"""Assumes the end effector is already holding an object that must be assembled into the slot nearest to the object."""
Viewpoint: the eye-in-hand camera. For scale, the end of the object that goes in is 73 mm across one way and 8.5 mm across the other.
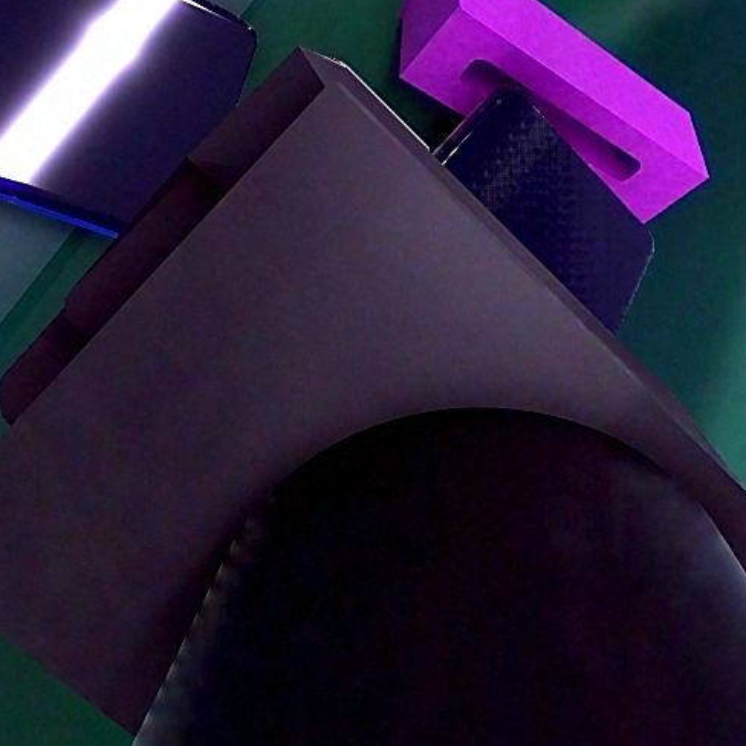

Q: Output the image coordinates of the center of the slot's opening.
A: [556, 124]

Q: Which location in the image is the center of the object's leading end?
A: [578, 166]

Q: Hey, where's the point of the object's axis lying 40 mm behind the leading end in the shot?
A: [532, 235]

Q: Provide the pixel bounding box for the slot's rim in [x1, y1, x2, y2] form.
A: [460, 63, 640, 178]

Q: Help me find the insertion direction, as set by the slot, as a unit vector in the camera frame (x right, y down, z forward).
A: [0.00, -0.78, 0.63]

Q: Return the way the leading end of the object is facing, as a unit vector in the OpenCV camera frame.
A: [0.44, -0.59, 0.67]

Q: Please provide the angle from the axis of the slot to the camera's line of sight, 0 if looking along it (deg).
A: 40°

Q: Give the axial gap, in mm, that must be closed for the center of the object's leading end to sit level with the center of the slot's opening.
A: 18.1 mm

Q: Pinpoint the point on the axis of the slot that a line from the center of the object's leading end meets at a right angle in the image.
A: [561, 161]

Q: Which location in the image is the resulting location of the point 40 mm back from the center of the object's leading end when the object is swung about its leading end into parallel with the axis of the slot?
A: [593, 261]

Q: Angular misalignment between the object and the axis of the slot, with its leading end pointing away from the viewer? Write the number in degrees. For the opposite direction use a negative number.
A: 16

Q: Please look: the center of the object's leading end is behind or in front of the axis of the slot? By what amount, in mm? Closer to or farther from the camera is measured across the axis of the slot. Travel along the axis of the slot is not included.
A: Behind, 3.2 mm

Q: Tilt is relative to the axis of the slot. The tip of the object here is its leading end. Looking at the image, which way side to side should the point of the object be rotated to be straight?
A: Left

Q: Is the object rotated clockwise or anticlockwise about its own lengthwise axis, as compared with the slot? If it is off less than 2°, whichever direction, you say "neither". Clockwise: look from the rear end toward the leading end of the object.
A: neither
